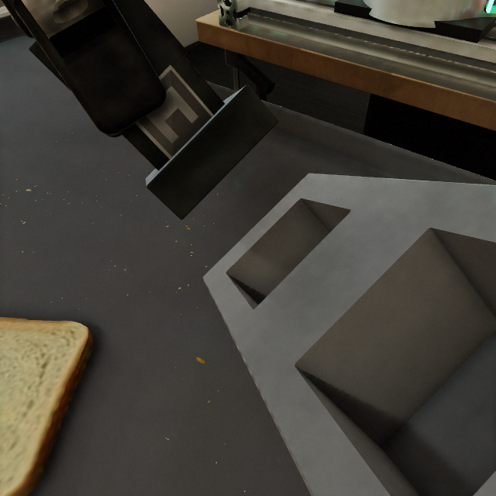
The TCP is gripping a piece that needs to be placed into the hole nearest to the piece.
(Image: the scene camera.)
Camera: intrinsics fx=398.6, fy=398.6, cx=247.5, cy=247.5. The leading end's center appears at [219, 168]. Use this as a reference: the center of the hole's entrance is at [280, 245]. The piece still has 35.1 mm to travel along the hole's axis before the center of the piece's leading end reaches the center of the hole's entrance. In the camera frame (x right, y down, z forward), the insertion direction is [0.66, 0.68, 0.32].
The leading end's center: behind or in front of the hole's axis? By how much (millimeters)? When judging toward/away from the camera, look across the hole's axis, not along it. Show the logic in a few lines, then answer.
Leading end at [219, 168], hole at [280, 245]
Gap along the axis ≈ 35.1 mm
Pushed straight in, it lands at [283, 239]
Its miss has a component of 2.0 px away from the viewer
Scale that way ≈ 0.99 px/mm
Offset = 2.0 / 0.99 = 2.0 mm
Answer: 2.0 mm behind
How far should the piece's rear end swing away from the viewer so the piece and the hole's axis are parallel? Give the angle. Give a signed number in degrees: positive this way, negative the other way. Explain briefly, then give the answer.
Leading end at [219, 168]
50 mm back along its center line: [103, 47]
If it were straight, that would be at [106, 44]
The difference has a component of 0.6 px toward the viewer
At about 0.88 px/mm, that's 0.6 / 0.88 = 0.7 mm
Its rear end leans asin(0.7 / 50) = 1° that way, so its leading end points away from the viewer
Answer: 1
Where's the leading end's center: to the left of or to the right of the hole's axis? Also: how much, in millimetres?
2.2 mm right
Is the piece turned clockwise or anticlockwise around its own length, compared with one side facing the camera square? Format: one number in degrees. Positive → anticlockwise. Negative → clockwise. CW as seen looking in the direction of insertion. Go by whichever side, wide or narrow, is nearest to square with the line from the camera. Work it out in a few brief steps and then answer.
Across its leading end, its midline runs from [176, 212] to [261, 125]
Square to the camera, that would run from [176, 211] to [263, 125]
So it's rolled about 7° anticlockwise
Answer: 7
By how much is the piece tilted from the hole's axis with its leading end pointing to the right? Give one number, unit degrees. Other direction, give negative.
1
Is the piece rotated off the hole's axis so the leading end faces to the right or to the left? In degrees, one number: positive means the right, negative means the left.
1
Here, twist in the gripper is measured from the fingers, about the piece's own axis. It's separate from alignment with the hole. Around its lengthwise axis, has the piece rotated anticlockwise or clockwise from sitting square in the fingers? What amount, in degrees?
0°
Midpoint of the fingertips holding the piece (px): [138, 120]
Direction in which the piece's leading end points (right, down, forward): [0.67, 0.67, 0.33]
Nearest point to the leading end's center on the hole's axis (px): [214, 174]
